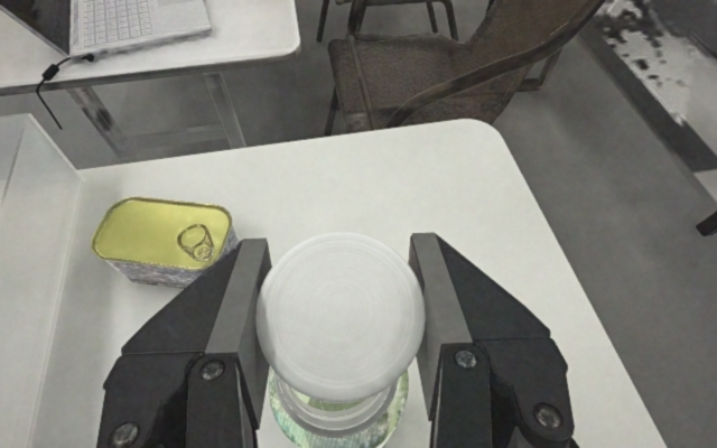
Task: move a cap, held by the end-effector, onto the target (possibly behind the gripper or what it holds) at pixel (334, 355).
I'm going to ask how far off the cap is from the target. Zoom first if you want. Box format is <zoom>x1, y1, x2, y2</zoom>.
<zoom>200, 138, 510, 448</zoom>
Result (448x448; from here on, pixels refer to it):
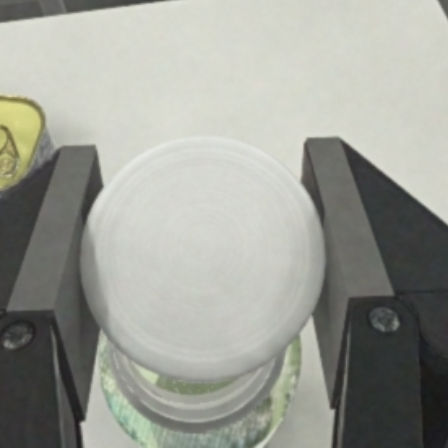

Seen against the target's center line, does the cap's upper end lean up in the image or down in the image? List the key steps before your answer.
Leading end at (205, 260)
10 mm back along its center line: (203, 249)
If it were straight, that would be at (203, 239)
The difference has a component of 9.9 px down in the image
At about 6.0 px/mm, that's 9.9 / 6.0 = 1.6 mm
Its upper end leans asin(1.6 / 10) = 9° that way, so its leading end points up in the image
=> Down

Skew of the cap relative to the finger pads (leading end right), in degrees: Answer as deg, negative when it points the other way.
0

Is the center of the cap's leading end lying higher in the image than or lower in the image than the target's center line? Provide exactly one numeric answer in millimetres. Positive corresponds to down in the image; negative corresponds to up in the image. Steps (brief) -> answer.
Leading end at (205, 260), target at (194, 314)
Gap along the axis ≈ 28.5 mm
Pushed straight on, it lands at (209, 304)
Its miss has a component of 10.3 px up in the image
Scale that way ≈ 4.71 px/mm
Offset = 10.3 / 4.71 = 2.2 mm
=> -2.2

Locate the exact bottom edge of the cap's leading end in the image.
(202, 383)

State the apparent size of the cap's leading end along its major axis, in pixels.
230 px

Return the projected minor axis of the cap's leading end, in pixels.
225 px

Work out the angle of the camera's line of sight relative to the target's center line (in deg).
14°

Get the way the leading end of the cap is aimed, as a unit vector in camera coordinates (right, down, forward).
[-0.02, 0.39, 0.92]
